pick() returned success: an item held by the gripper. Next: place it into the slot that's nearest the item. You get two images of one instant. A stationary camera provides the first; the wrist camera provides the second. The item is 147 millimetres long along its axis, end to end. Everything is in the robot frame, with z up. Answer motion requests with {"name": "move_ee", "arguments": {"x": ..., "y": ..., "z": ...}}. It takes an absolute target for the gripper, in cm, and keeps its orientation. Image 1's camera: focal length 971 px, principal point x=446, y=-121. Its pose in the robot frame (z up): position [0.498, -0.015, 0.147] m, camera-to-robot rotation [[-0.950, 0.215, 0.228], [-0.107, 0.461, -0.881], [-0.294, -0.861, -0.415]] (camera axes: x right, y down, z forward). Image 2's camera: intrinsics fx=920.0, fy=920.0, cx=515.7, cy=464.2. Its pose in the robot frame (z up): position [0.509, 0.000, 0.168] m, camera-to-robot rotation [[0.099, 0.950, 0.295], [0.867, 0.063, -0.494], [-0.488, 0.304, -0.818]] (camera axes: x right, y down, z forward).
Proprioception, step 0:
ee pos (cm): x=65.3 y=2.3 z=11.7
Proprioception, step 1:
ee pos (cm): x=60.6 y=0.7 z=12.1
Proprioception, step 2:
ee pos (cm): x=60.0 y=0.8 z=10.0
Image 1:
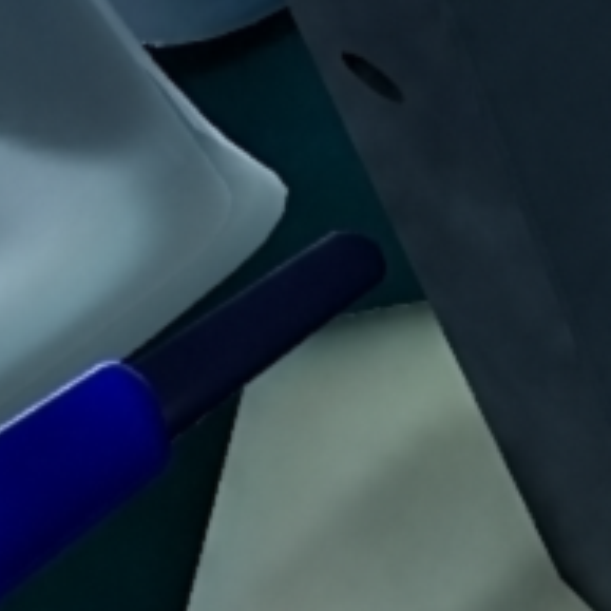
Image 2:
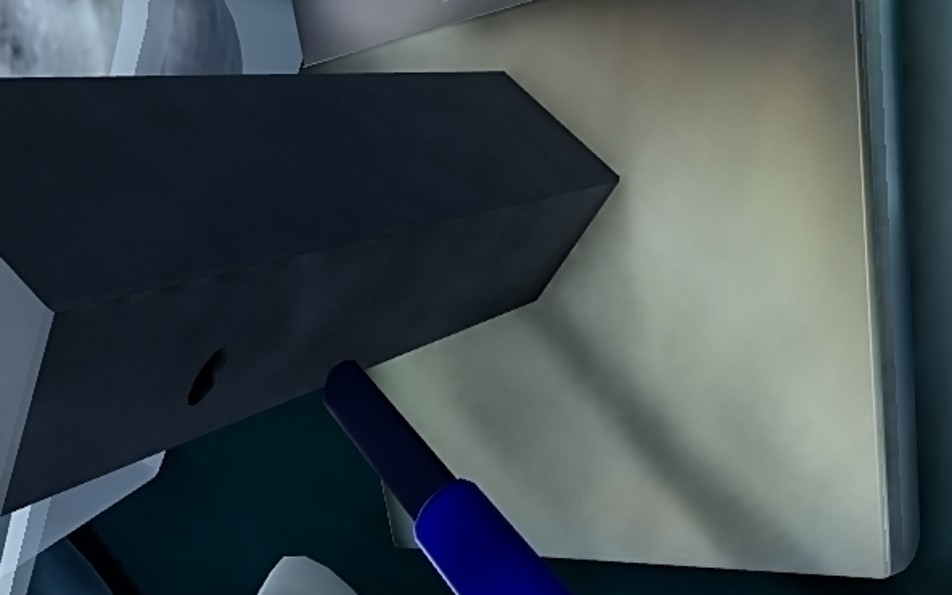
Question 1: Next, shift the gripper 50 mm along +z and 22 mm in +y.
{"name": "move_ee", "arguments": {"x": 60.0, "y": 3.0, "z": 15.0}}

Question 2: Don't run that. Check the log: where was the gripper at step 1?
x=60.6 y=0.7 z=12.1
